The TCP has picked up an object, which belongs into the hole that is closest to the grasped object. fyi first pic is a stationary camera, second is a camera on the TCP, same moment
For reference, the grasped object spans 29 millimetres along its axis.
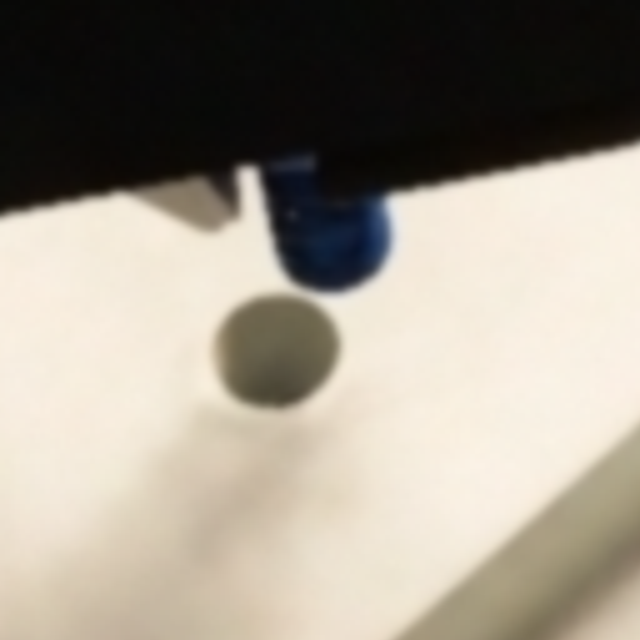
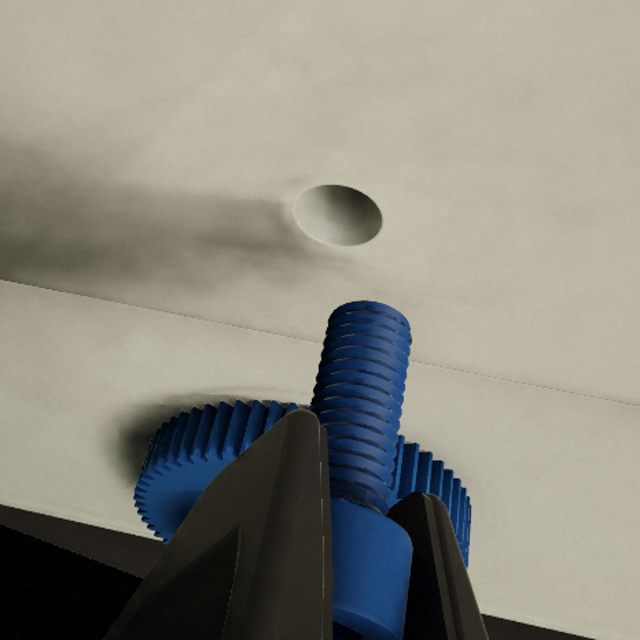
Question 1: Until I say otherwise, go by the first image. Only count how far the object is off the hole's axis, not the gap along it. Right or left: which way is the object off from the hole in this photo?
It's off to the right.

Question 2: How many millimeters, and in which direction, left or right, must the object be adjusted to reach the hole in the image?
5.8 mm, left

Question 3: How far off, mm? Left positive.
-5.8 mm
